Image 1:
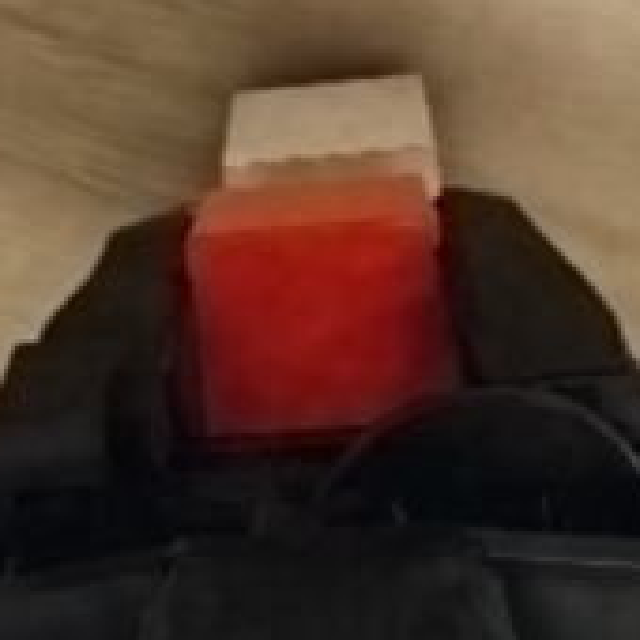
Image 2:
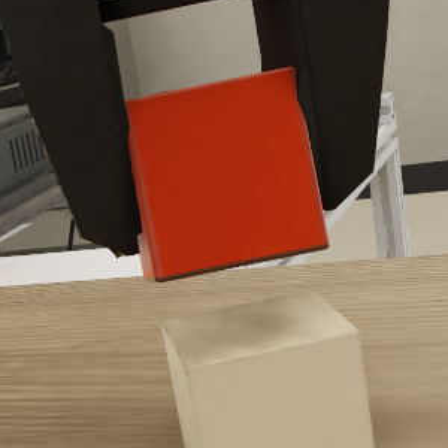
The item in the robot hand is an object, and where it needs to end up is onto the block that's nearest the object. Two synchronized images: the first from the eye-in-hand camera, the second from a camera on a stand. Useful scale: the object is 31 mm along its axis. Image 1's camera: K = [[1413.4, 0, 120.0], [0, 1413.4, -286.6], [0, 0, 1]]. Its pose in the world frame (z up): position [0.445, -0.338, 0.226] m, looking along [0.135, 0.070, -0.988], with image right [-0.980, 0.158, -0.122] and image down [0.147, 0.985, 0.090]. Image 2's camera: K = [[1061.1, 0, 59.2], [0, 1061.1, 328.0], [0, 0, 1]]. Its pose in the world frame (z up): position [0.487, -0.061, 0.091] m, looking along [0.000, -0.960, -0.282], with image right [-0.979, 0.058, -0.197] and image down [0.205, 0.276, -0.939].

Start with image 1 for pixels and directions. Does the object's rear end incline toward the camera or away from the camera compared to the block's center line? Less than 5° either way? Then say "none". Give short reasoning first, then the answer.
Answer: Leading end at (327, 290)
30 mm back along its center line: (325, 355)
If it were straight, that would be at (332, 420)
The difference has a component of 60.5 px toward the camera
At about 8.41 px/mm, that's 60.5 / 8.41 = 7.2 mm
Its rear end leans asin(7.2 / 30) = 14° that way, so its leading end points away from the camera
Final answer: toward
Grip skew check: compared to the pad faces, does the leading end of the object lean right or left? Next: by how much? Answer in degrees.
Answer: 0°
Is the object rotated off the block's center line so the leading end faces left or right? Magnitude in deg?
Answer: 1° right
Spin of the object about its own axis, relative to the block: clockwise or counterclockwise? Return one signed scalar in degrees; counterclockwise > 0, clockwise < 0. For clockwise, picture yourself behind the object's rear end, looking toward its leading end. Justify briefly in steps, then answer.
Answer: Across its leading end, its midline runs from (217, 298) to (438, 281)
Matched to the block, that would run from (218, 299) to (438, 280)
So it's rolled about 1° clockwise
Final answer: -1
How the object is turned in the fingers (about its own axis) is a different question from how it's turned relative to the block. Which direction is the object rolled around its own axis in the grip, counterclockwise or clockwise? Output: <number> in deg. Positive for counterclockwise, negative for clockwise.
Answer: 0
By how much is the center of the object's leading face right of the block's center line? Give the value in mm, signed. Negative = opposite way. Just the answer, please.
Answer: -2.2
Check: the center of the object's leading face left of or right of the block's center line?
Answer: left
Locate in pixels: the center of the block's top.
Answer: (341, 251)
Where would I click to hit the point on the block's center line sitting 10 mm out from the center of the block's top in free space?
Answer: (343, 285)
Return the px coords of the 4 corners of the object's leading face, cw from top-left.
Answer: (205, 189), (423, 170), (453, 395), (230, 409)
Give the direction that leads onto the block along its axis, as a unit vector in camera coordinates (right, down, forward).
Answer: [0.12, -0.09, 0.99]
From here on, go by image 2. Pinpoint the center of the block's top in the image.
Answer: (253, 324)
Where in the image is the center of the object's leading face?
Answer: (231, 267)
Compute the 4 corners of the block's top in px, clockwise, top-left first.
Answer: (159, 320), (313, 288), (361, 329), (183, 366)
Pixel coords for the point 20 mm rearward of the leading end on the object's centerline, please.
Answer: (209, 156)
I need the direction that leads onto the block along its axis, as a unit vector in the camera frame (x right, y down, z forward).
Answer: [0.20, 0.94, 0.28]
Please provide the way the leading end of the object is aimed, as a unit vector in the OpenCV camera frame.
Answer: [0.20, 0.98, 0.04]
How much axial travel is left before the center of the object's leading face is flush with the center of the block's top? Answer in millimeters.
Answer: 11.3 mm
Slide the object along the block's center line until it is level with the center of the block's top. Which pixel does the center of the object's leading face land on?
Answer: (240, 326)
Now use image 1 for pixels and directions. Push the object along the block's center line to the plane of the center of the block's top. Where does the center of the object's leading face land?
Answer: (325, 251)
